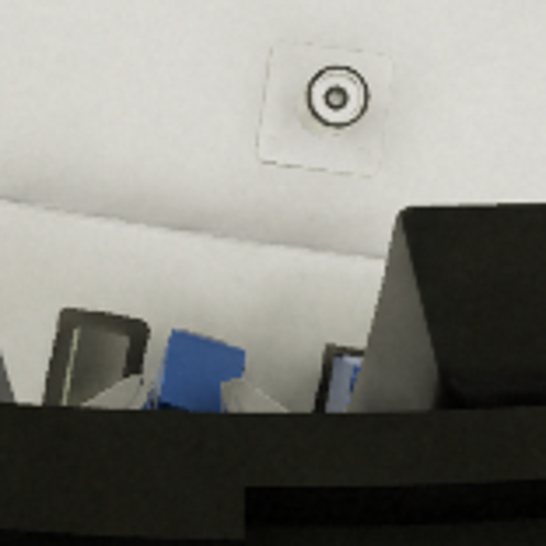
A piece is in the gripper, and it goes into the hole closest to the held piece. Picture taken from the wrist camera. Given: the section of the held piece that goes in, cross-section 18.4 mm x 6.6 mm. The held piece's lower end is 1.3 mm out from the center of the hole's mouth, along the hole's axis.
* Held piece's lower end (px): (182, 398)
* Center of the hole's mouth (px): (90, 400)
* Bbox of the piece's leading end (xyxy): [137, 327, 227, 467]
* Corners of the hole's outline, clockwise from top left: (74, 326), (130, 335), (106, 474), (50, 464)
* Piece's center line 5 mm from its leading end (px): (182, 407)
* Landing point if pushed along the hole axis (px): (182, 397)
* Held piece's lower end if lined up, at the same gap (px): (89, 401)
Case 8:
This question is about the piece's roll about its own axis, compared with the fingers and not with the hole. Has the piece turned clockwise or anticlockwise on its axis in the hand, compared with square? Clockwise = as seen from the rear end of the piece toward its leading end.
Clockwise
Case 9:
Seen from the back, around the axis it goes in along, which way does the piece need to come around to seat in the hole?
Counterclockwise
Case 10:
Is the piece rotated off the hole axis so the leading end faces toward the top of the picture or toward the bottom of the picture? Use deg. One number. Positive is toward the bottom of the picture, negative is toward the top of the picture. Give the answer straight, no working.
-7
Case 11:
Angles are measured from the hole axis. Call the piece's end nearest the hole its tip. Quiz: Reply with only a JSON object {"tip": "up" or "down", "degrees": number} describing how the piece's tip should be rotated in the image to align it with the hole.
{"tip": "down", "degrees": 7}
